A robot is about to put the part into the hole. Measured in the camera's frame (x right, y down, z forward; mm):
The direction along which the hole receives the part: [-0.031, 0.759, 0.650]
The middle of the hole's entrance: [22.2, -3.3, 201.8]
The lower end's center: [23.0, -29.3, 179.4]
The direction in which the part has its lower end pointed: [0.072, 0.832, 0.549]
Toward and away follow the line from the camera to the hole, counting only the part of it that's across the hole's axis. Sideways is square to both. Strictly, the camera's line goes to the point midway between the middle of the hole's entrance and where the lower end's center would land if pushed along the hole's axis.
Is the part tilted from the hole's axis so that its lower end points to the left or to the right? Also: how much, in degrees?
Right, 7 degrees
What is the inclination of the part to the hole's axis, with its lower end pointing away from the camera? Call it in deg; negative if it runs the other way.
-6
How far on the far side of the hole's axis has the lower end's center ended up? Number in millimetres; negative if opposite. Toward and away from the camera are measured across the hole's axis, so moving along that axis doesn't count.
-0.1
